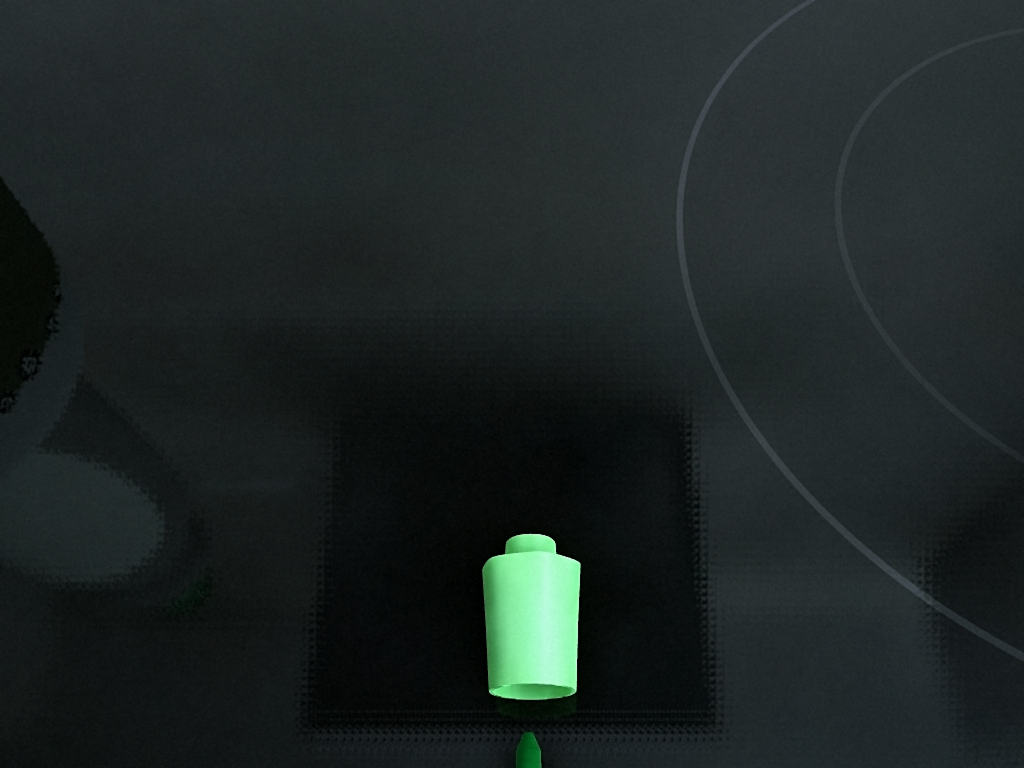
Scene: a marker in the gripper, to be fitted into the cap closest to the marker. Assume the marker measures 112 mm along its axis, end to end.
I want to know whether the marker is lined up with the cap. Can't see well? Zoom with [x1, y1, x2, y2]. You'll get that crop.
[470, 628, 610, 768]
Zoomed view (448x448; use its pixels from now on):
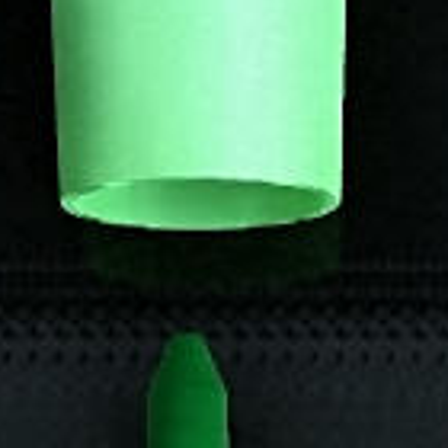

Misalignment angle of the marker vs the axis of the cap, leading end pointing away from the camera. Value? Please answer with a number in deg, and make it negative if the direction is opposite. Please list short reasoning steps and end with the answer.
If it were straight, the marker would be seen about 82° from end-on
It's seen about 81° from end-on
Its tail end leans 82 - 81 = 1° closer to the camera, so its leading end points farther from the camera
Answer: +1

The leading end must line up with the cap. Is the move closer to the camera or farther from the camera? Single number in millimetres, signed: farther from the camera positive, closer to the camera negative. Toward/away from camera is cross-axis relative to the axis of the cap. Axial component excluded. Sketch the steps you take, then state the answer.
Leading end at [187, 335], cap at [200, 204]
Gap along the axis ≈ 6.6 mm
Pushed straight in, it lands at [185, 210]
Its miss has a component of 6.4 px farther from the camera
Scale that way ≈ 3.41 px/mm
Offset = 6.4 / 3.41 = 1.9 mm
Answer: -1.9

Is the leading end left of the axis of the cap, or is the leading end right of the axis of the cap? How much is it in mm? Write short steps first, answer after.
Leading end at [187, 335], cap at [200, 204]
Gap along the axis ≈ 6.6 mm
Pushed straight in, it lands at [185, 210]
Its miss has a component of 14.7 px left
Scale that way ≈ 17.85 px/mm
Offset = 14.7 / 17.85 = 0.8 mm
Answer: left, 0.8 mm
